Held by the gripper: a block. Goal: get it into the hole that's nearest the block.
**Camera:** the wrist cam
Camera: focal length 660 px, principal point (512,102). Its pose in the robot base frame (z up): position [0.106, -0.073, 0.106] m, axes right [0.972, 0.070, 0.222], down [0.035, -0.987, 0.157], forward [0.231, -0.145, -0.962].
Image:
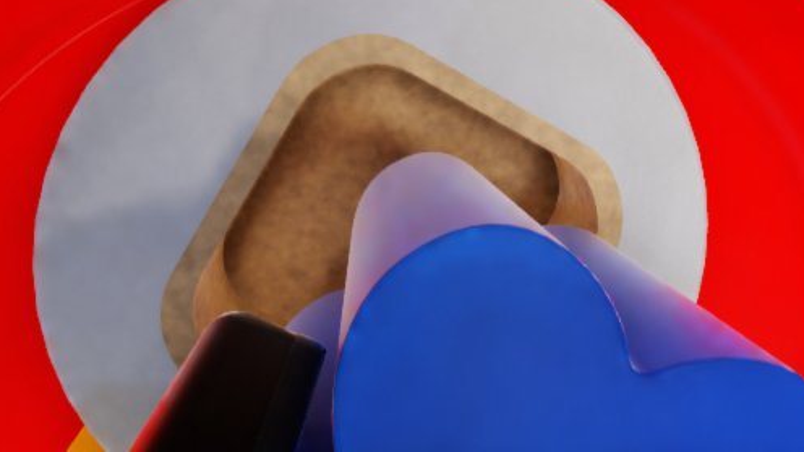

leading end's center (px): (456,330)
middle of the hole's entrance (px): (408,265)
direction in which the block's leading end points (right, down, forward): [-0.21, -0.03, 0.98]
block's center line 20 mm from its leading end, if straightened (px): (488,441)
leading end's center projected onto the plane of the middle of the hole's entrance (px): (452,318)

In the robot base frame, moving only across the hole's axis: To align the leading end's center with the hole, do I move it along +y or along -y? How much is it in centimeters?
+y, 0.7 cm

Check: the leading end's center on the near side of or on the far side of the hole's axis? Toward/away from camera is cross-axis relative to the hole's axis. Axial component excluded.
far side

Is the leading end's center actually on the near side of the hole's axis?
no

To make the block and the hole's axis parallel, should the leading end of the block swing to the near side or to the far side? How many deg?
near side, 7°

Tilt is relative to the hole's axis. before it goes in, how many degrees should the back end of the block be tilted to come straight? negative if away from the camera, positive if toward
-7°

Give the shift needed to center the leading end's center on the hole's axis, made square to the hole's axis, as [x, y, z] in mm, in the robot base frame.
[-5.8, 6.9, 0.0]

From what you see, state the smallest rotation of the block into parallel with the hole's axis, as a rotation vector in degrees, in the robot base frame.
[7, 1, 0]

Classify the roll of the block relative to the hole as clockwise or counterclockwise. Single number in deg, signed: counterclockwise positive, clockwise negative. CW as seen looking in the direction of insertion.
-1

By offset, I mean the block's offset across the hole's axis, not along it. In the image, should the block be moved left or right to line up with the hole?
Left
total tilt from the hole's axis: 7°
